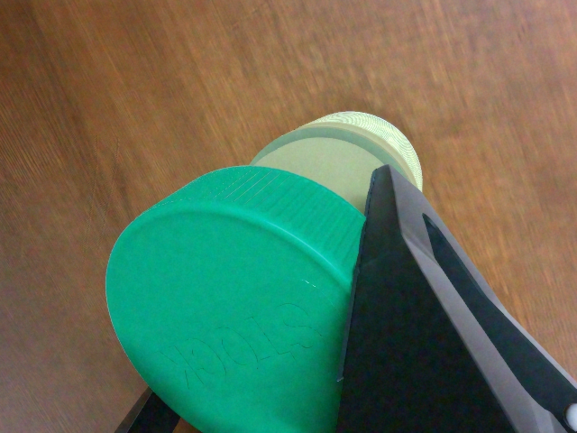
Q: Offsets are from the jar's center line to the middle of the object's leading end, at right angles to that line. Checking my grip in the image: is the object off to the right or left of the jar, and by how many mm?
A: Left, 1.5 mm
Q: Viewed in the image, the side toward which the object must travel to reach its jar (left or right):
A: Right
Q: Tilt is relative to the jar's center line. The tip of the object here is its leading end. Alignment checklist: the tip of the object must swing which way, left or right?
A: left
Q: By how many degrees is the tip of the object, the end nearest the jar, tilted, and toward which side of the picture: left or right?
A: 4° to the right
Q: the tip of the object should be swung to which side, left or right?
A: left
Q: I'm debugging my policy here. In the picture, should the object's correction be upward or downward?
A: Upward
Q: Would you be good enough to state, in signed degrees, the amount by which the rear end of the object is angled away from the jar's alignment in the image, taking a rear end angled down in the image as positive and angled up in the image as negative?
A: +5°
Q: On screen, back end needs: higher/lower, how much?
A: Higher, 5°
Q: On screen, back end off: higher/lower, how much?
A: Lower, 5°
